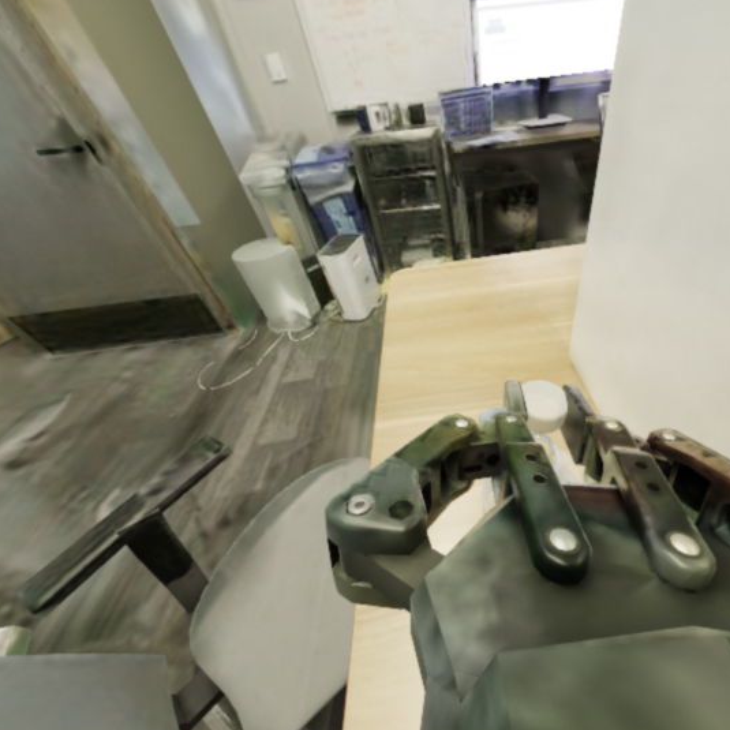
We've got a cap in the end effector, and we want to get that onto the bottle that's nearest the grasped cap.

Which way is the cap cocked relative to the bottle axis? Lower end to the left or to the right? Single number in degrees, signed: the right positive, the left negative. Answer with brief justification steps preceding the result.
Lower end at (539, 412)
10 mm back along its center line: (542, 399)
If it were straight, that would be at (540, 399)
The difference has a component of 2.4 px to the right
At about 2.13 px/mm, that's 2.4 / 2.13 = 1.1 mm
Its back end leans asin(1.1 / 10) = 6° that way, so its lower end points to the left
Answer: -6
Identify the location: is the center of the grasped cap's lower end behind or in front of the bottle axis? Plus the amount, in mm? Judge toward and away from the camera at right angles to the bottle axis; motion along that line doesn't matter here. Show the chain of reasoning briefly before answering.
Lower end at (539, 412), bottle at (536, 443)
Gap along the axis ≈ 25.4 mm
Pushed straight on, it lands at (536, 442)
Its miss has a component of 1.2 px away from the viewer
Scale that way ≈ 1.51 px/mm
Offset = 1.2 / 1.51 = 0.8 mm
Answer: Behind, 0.8 mm
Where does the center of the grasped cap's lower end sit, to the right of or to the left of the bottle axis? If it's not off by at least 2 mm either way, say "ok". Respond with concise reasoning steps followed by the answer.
Lower end at (539, 412), bottle at (536, 443)
Gap along the axis ≈ 25.4 mm
Pushed straight on, it lands at (536, 442)
Its miss has a component of 0.1 px to the right
Scale that way ≈ 1.85 px/mm
Offset = 0.1 / 1.85 = 0.1 mm
Answer: ok
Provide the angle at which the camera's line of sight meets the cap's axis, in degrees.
40°
